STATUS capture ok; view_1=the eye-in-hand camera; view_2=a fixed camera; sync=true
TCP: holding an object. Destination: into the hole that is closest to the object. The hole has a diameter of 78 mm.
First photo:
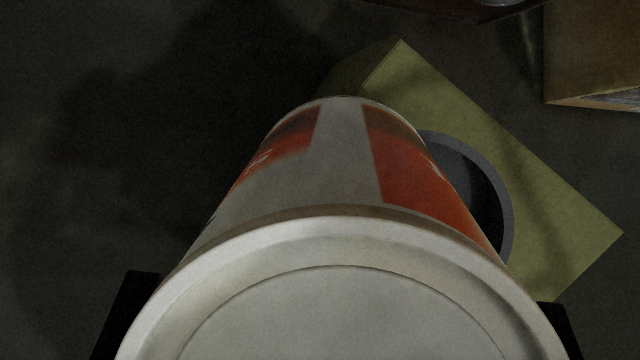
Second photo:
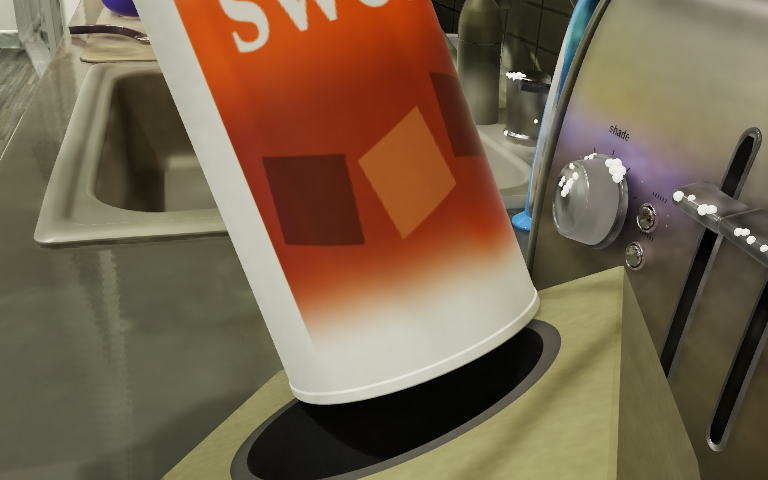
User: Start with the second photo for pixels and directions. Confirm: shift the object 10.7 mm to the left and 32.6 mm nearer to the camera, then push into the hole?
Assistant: Yes. It's already straight, so go ahead.
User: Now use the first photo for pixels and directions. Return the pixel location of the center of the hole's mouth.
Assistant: (409, 230)
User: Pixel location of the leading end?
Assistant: (342, 186)
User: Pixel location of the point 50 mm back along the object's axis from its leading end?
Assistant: (342, 220)
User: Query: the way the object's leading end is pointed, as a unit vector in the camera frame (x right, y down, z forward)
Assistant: [0.03, -0.22, 0.97]
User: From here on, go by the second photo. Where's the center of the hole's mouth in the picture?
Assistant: (393, 393)
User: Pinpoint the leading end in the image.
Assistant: (414, 341)
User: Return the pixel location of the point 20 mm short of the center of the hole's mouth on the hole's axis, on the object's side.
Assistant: (362, 320)
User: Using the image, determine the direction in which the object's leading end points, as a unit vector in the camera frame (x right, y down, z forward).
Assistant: [0.35, 0.93, 0.13]
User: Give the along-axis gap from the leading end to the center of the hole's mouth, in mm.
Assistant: 1.8 mm
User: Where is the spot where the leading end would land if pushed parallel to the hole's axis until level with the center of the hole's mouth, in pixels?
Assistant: (416, 346)
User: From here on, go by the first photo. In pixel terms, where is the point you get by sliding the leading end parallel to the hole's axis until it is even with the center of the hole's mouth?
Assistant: (342, 185)
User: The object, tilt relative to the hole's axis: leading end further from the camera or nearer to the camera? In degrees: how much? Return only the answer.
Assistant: further, 0.9 degrees
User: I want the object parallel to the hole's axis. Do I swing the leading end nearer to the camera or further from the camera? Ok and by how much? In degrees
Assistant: nearer, 0.9 degrees
